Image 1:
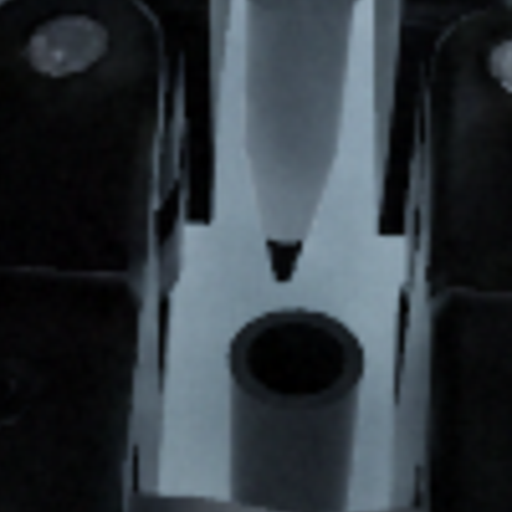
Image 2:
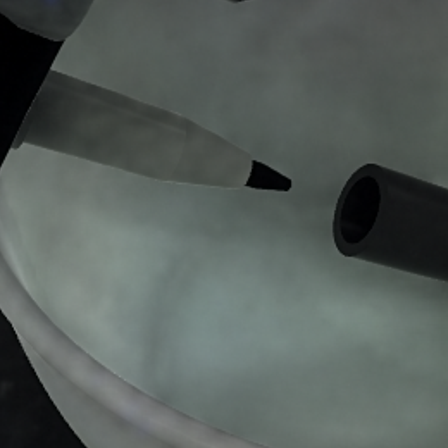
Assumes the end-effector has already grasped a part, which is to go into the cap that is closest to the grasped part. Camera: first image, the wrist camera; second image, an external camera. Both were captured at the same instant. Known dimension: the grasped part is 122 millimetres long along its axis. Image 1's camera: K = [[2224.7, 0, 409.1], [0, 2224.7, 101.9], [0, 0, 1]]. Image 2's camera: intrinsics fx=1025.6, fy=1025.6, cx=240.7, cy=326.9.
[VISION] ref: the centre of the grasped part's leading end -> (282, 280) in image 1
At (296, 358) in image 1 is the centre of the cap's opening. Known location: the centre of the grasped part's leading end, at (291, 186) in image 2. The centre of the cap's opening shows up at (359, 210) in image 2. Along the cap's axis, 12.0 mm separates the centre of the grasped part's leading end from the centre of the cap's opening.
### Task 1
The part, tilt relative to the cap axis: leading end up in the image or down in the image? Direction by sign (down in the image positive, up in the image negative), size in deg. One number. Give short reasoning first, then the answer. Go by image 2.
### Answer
Leading end at (291, 186)
30 mm back along its center line: (68, 116)
If it were straight, that would be at (68, 118)
The difference has a component of 2.1 px up in the image
At about 8.8 px/mm, that's 2.1 / 8.8 = 0.2 mm
Its back end leans asin(0.2 / 30) = 0° that way
Answer: 0

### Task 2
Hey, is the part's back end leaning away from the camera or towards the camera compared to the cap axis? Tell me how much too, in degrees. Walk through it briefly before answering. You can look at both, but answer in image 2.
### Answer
If it were straight, the part would be seen about 63° from end-on
It's seen about 64° from end-on
Its back end leans 64 - 63 = 1° away from the camera, so its leading end points towards the camera
Answer: away, 1°

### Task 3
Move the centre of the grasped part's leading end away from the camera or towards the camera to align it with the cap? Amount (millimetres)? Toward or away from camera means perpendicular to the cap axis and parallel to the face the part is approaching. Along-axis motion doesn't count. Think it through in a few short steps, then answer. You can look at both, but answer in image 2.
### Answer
Image 2: leading end at (291, 186), cap at (359, 210)
Image 1: leading end at (282, 280), cap at (296, 358)
Let g be the gap along the axis, d the offset away from image 2's camera, and s the offset downward in image 2
s ≈ -0.4 mm
In image 2 it looks 9.2 mm out along the axis: 0.86 g + 0.51 d = 9.2
In image 1 it looks -1.6 mm across the axis (right is positive): 0.83 d - 0.56 s = -1.6
Solving: g = 12.0 mm, d = -2.2 mm
Answer: away, 2.2 mm

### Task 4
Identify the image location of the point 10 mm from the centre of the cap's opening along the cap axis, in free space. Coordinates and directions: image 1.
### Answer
(300, 284)

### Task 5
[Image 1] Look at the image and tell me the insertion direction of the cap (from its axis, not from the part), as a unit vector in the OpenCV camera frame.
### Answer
[-0.07, 0.75, 0.65]

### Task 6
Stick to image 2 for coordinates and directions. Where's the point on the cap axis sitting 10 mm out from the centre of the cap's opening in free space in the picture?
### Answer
(296, 190)

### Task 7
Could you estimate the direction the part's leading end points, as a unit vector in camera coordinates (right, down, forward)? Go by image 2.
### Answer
[0.88, 0.21, 0.43]

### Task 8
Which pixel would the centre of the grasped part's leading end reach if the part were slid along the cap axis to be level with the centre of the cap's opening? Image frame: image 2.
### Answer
(368, 209)

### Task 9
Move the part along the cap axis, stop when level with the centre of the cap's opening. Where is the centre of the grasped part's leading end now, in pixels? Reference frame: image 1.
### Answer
(278, 370)
